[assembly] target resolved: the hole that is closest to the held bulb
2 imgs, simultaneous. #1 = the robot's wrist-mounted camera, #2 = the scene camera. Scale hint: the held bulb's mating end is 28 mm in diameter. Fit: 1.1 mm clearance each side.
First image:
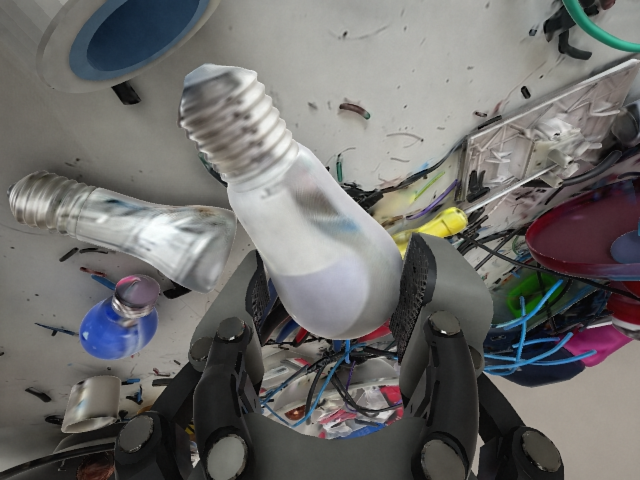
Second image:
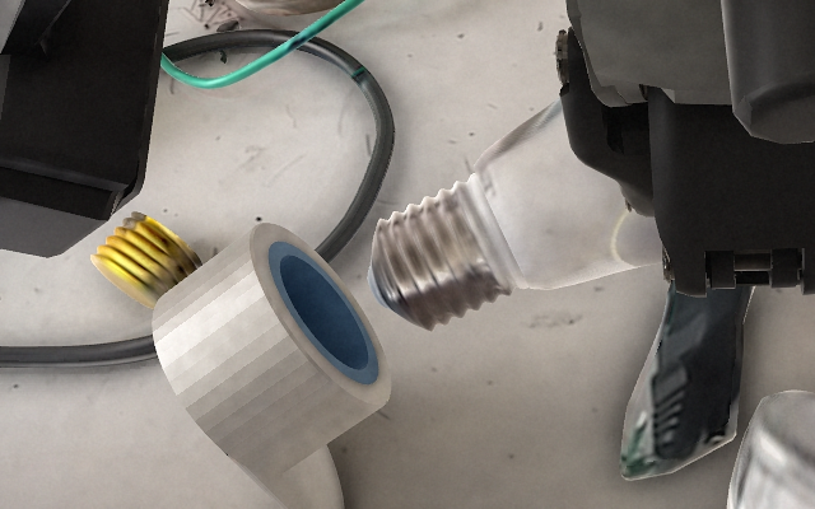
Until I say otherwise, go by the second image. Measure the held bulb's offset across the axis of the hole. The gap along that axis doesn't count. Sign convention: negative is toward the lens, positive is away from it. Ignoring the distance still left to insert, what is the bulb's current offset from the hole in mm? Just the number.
7
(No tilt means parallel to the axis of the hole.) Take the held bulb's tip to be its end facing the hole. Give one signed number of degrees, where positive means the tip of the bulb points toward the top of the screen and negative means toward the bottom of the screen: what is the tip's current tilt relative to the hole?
10
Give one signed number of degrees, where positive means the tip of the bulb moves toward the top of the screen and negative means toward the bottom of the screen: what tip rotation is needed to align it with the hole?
-10
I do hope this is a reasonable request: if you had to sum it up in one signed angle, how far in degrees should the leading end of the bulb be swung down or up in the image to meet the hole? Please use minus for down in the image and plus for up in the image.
-10°
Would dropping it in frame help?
No
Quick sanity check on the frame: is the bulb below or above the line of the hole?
Below
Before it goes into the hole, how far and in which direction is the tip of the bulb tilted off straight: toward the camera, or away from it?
7° toward the camera
